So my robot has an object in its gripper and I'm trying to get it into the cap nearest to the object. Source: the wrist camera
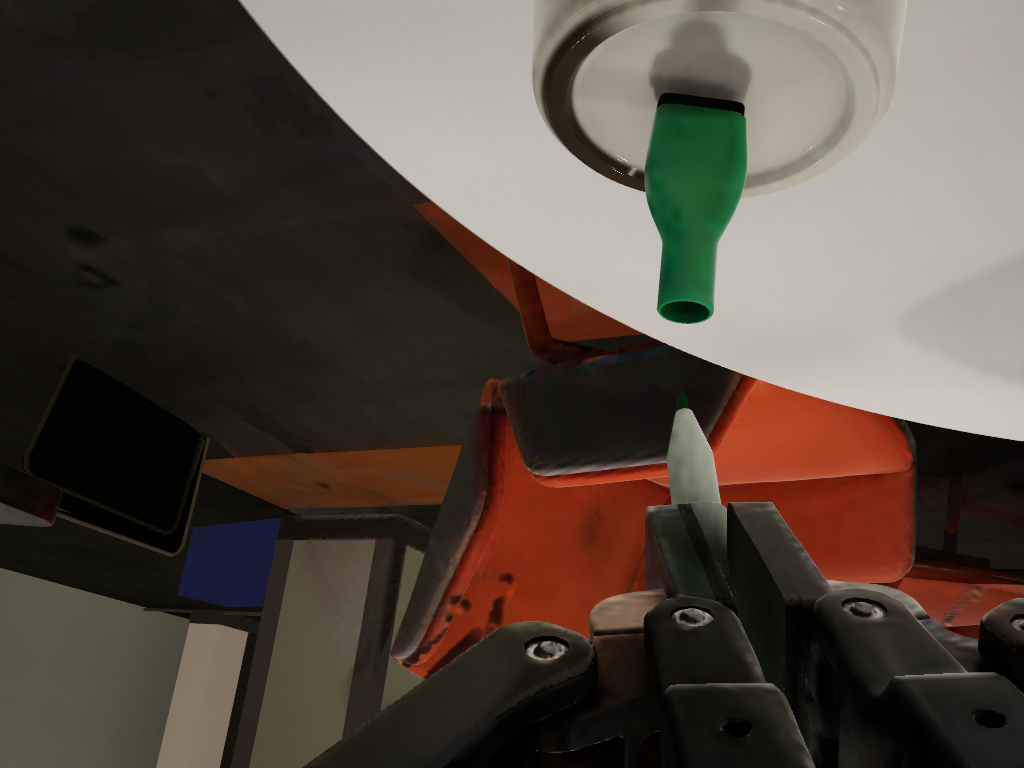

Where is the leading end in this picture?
(680, 388)
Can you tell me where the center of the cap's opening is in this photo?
(685, 312)
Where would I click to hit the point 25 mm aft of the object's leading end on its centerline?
(697, 513)
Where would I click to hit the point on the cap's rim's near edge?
(685, 301)
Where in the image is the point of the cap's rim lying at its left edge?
(660, 310)
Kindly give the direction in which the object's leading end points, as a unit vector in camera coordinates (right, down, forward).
[-0.04, -0.87, 0.49]
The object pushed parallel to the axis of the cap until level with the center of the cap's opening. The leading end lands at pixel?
(685, 311)
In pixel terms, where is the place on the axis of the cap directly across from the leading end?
(679, 389)
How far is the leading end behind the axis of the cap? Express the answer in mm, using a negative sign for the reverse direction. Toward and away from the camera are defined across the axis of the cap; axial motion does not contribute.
-0.5
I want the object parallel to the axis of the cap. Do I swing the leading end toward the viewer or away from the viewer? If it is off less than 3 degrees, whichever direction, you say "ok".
Toward
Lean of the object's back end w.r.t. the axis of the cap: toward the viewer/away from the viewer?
Toward
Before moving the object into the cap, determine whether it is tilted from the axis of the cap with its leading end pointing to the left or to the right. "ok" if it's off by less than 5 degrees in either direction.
Left
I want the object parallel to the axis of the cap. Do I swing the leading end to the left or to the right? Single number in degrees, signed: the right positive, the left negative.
+10
